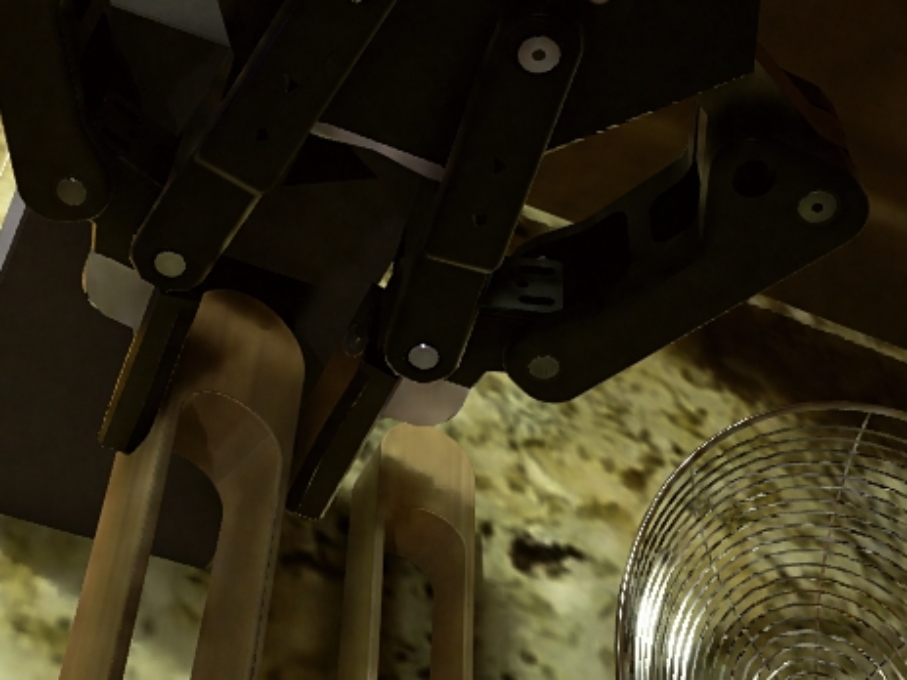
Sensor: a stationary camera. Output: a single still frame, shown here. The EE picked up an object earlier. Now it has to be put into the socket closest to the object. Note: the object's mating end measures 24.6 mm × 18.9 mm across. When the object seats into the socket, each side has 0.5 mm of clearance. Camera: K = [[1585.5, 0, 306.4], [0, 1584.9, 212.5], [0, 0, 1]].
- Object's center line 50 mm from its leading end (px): (188, 534)
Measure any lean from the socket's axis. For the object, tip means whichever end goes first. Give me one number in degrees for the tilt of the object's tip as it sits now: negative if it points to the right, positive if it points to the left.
-4°
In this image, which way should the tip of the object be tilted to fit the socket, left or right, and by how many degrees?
Left, 4 degrees
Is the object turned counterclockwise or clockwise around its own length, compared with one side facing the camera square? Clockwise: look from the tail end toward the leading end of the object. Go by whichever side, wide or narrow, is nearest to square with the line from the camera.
Clockwise
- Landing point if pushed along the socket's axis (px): (232, 310)
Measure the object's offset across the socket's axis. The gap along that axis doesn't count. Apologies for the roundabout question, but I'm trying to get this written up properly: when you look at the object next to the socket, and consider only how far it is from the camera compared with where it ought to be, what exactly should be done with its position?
Move it closer to the camera
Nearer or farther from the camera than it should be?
farther
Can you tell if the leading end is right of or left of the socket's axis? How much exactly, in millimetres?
Left, 3 mm
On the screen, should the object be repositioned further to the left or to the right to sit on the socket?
It should be repositioned further to the right.
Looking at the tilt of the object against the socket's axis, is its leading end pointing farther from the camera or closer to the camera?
Farther
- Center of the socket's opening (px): (248, 305)
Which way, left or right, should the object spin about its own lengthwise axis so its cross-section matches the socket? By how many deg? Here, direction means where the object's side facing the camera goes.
Left, 12 degrees
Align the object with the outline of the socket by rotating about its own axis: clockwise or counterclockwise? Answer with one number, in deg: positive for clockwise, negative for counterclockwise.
-12
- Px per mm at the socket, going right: 5.3
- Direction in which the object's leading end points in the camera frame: [0.10, -0.62, 0.78]
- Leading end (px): (230, 326)
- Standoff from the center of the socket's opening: 4 mm
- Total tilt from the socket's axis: 4 degrees
